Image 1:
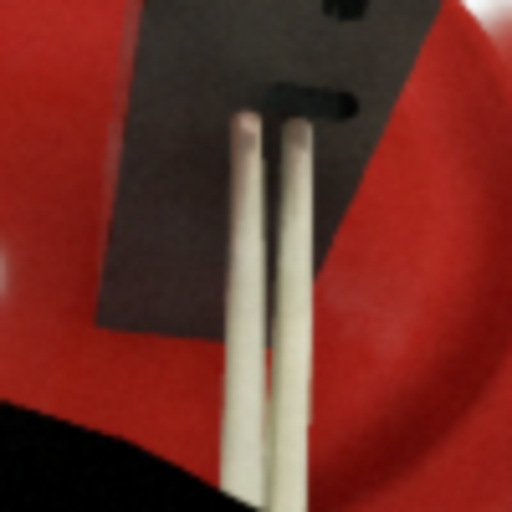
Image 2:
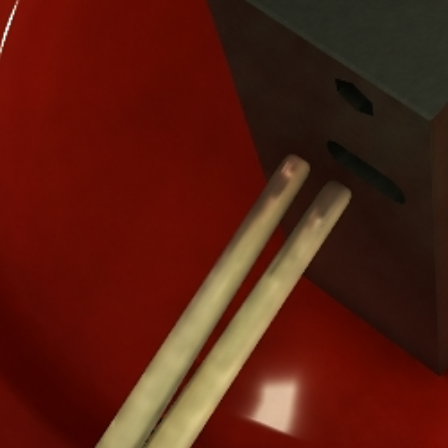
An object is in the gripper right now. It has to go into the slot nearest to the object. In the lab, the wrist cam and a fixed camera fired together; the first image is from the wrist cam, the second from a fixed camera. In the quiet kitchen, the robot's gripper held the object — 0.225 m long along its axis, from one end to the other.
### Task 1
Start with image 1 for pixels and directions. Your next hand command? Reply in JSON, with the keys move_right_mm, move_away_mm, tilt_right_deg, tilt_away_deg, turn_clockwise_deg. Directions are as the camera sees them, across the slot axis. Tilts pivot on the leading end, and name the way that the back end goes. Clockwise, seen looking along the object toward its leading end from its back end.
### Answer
{"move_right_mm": 5.2, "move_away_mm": 0.2, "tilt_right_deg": 2, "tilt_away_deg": -18, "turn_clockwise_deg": 0}

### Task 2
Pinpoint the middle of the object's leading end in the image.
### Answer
(271, 117)

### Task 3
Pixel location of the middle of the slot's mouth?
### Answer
(310, 102)

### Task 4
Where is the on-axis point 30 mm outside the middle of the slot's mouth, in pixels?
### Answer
(319, 284)

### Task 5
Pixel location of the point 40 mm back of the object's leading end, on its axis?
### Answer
(266, 406)

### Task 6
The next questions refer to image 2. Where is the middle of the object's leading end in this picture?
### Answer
(322, 171)

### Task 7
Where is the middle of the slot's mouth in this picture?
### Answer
(365, 172)

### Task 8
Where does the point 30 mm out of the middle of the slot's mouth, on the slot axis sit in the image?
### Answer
(213, 347)

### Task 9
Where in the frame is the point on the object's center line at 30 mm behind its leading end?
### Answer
(198, 363)

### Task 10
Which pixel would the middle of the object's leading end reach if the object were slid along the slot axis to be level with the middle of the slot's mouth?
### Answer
(336, 155)

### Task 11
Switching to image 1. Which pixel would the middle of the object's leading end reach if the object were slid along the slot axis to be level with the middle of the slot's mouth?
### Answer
(271, 101)
